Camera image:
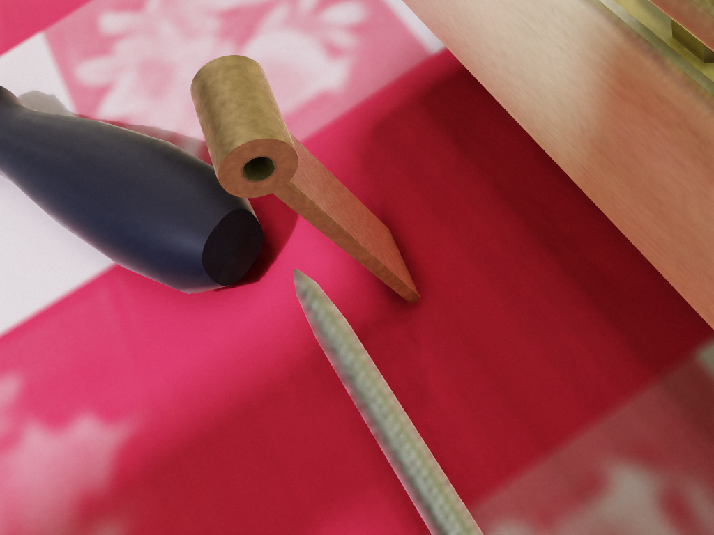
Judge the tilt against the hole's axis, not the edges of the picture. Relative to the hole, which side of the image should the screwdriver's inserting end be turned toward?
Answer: Right
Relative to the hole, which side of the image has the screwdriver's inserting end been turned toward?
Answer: Left
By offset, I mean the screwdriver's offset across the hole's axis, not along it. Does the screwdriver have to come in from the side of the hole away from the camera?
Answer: No
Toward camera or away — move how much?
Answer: 1.7 mm away from the camera.
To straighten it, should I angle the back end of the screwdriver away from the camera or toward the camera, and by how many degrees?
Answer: Away from the camera, 8 degrees
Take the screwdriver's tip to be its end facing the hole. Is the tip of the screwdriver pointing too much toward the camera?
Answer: No
